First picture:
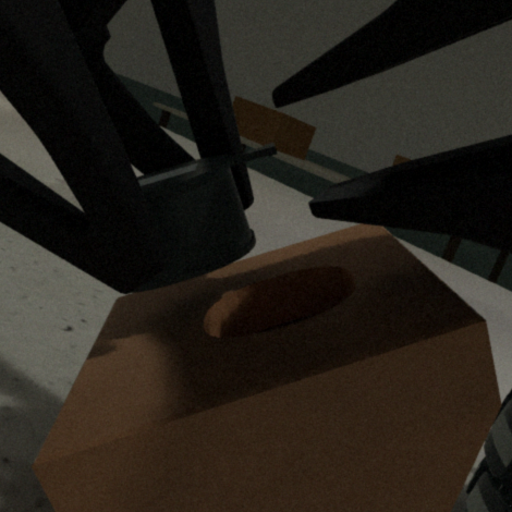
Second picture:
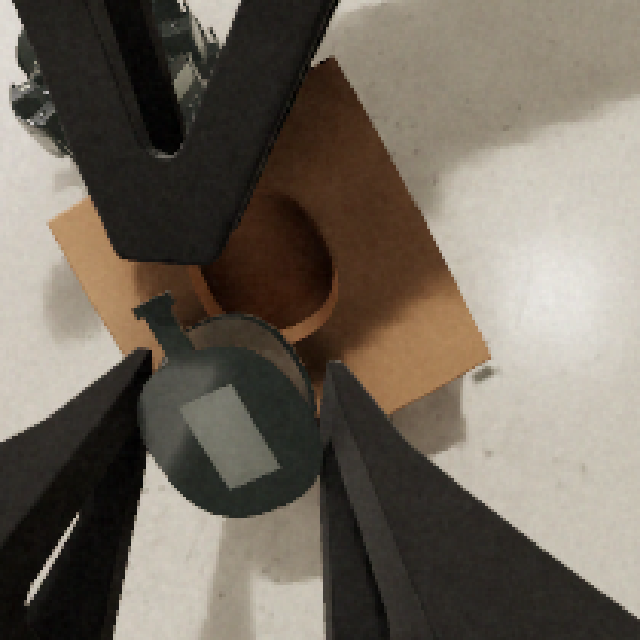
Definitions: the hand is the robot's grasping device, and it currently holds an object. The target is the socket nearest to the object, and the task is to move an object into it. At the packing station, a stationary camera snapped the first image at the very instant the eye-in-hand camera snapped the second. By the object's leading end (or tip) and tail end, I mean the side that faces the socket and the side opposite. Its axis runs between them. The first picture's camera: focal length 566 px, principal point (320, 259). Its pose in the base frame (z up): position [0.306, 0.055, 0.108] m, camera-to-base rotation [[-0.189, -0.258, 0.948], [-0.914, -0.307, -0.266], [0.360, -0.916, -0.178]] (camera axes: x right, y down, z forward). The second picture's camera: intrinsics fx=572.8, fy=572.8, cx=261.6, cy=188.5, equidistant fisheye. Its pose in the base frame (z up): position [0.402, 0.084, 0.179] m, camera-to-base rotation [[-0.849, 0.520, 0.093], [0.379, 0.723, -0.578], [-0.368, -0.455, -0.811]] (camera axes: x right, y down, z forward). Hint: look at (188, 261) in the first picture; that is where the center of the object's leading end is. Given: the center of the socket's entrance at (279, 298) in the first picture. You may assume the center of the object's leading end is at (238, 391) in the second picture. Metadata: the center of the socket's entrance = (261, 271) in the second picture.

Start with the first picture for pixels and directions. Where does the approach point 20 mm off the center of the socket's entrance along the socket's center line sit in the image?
(252, 212)
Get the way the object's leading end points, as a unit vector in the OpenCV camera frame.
[0.26, 0.90, 0.34]
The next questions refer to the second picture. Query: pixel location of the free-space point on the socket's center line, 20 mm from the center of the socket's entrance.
(256, 294)
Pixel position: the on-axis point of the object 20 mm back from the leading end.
(230, 438)
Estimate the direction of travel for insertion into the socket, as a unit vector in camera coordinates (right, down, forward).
[0.04, -0.06, 1.00]
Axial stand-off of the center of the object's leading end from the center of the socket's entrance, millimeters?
10 mm
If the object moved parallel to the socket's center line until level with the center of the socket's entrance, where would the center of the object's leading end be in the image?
(242, 373)
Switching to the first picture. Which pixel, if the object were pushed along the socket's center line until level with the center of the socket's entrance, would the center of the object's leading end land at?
(202, 298)
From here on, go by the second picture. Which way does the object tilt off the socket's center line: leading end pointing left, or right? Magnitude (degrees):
left, 0.9 degrees
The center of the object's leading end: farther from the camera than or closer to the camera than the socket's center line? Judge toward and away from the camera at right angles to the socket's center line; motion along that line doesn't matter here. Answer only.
farther
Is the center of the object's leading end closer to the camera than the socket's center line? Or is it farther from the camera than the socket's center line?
farther
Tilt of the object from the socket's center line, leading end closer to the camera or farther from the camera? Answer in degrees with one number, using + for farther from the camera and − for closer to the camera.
+0.3
